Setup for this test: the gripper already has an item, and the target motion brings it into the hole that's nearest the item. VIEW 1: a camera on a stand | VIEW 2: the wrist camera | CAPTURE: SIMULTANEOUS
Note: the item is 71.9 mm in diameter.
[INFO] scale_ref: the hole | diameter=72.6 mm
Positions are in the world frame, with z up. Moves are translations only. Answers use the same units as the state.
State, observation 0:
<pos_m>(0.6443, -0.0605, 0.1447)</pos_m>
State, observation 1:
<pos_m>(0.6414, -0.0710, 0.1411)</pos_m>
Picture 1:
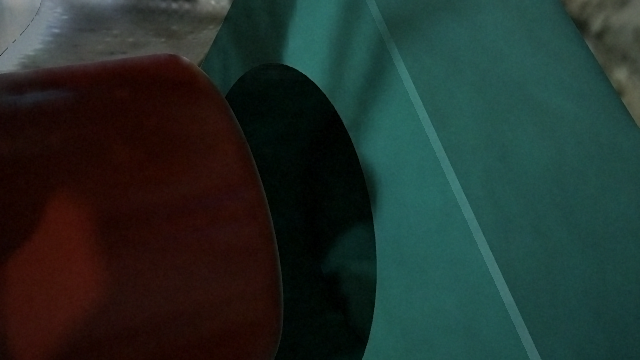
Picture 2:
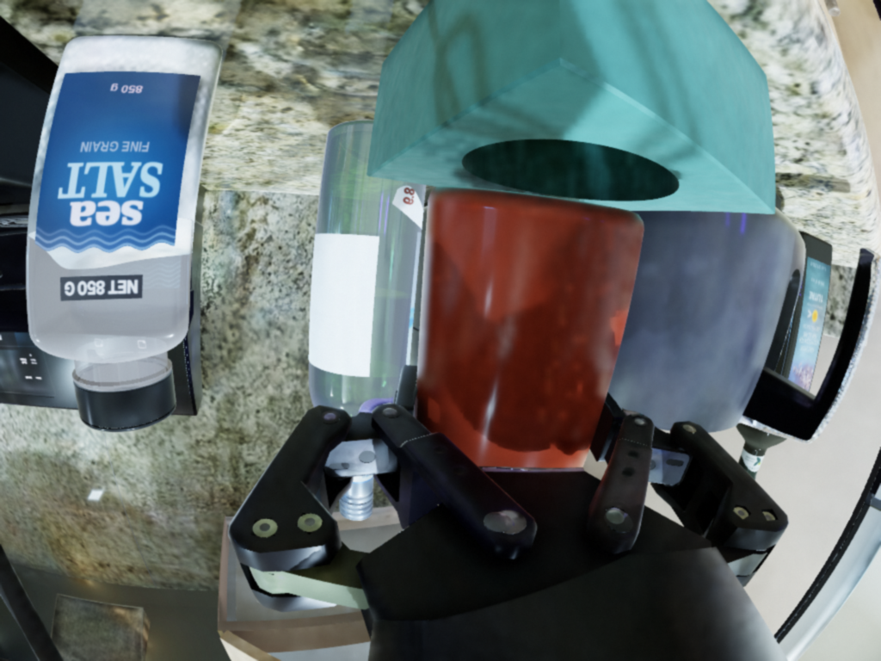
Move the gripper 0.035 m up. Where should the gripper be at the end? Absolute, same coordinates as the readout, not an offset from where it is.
(0.6414, -0.0710, 0.1761)
